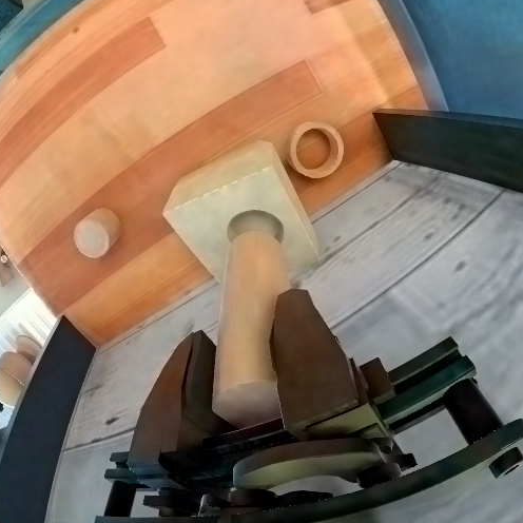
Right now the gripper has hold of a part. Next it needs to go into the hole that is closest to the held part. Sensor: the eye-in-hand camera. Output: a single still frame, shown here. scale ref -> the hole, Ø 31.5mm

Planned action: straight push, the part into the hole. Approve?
Not yet. Swing the part's tail end 16° away from the camera, pivoting on its leading end. Move the part 3 mm towards the camera. Then guide it straight in.
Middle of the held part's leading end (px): (255, 256)
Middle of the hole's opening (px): (255, 233)
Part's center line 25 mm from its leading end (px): (256, 283)
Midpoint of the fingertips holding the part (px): (256, 338)
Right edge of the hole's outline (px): (284, 234)
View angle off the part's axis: 28°
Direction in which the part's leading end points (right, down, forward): [-0.14, -0.34, 0.93]
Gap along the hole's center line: 14 mm
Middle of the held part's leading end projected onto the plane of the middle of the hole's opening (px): (255, 238)
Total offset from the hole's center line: 3 mm
